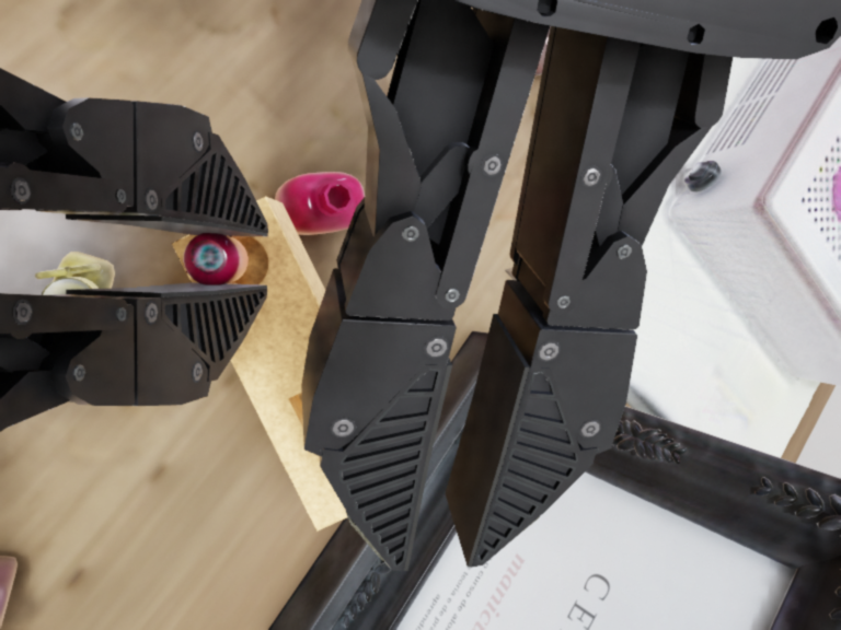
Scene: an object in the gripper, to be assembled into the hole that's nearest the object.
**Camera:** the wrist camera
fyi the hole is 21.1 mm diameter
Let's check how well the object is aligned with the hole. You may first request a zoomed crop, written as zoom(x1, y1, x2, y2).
zoom(140, 170, 320, 350)
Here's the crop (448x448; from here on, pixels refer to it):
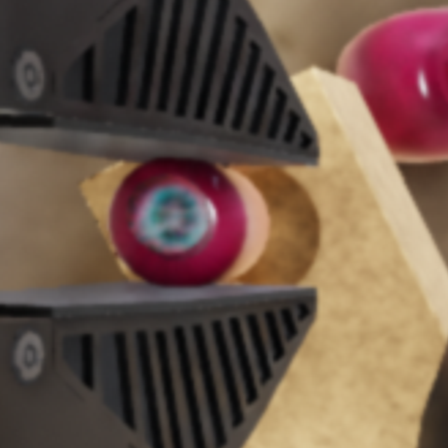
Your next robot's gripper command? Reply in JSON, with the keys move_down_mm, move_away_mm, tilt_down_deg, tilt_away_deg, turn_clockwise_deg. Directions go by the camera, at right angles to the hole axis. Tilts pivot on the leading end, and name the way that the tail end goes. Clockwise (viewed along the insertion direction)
{"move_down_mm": 1.0, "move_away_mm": -5.0, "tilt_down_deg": 0, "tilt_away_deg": 13, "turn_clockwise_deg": 0}
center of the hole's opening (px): [252, 231]
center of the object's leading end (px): [208, 223]
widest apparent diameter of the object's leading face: 125 px
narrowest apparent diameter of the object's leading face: 118 px
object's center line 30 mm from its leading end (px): [181, 222]
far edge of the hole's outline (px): [184, 229]
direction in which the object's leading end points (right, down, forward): [-0.20, -0.08, 0.98]
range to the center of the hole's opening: 24.6 cm
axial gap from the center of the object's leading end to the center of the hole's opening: 5.4 mm
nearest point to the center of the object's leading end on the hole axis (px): [241, 231]
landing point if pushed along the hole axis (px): [220, 224]
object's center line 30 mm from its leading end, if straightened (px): [127, 220]
